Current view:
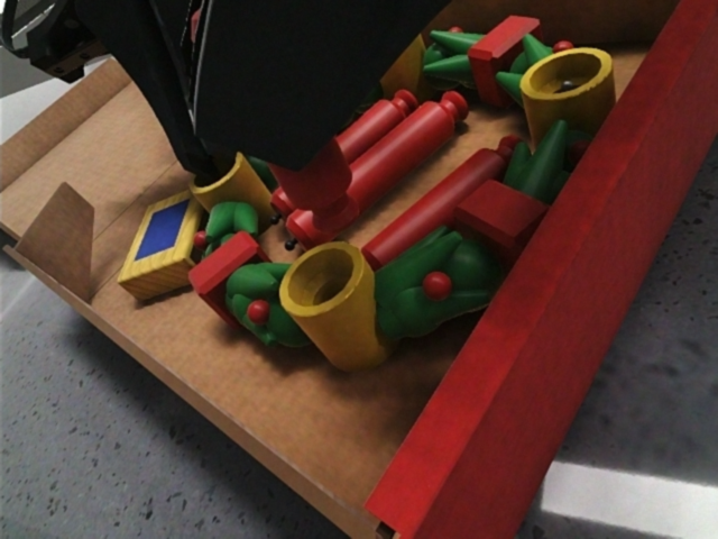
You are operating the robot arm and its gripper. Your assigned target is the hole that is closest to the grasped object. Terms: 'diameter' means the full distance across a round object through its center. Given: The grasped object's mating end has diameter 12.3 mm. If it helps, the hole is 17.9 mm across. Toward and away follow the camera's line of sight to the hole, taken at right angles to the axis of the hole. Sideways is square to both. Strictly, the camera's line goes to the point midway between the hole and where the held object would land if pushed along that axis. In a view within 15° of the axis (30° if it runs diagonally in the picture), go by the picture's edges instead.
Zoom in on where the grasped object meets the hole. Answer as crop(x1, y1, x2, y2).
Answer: crop(190, 100, 450, 360)
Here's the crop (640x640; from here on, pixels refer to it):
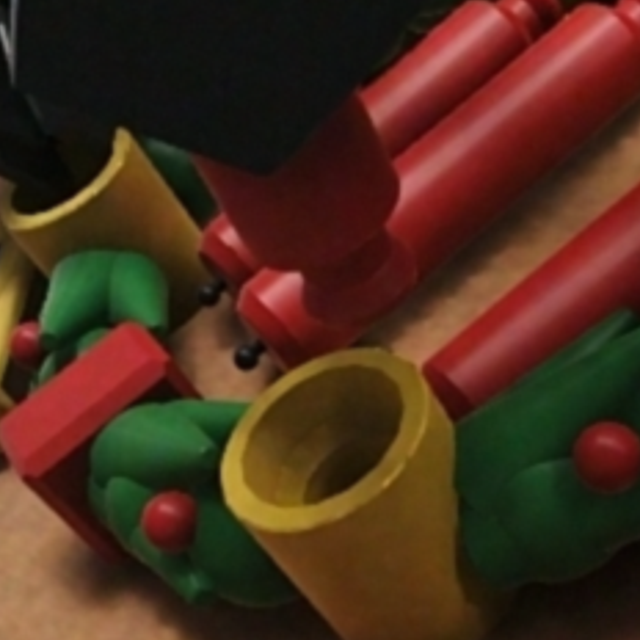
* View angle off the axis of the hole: 50.3°
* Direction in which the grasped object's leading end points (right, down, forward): [0.37, 0.67, 0.64]
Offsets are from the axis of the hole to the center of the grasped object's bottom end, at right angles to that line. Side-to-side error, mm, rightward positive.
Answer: 11.8 mm
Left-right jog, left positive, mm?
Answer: 11.8 mm
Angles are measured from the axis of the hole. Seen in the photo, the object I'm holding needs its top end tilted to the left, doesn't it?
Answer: Yes
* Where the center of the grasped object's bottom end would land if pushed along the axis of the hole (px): x=404, y=354
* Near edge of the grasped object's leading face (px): x=387, y=320
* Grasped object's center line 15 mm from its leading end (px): x=301, y=173
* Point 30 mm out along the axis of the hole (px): x=162, y=220
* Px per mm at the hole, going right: 9.8
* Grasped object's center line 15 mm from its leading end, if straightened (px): x=295, y=179
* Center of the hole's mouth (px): x=320, y=433
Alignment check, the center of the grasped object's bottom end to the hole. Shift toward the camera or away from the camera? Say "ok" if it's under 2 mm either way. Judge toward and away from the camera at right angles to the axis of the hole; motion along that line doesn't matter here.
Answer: Toward
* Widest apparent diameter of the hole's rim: 182 px
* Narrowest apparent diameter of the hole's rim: 115 px
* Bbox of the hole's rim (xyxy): [242, 365, 402, 508]
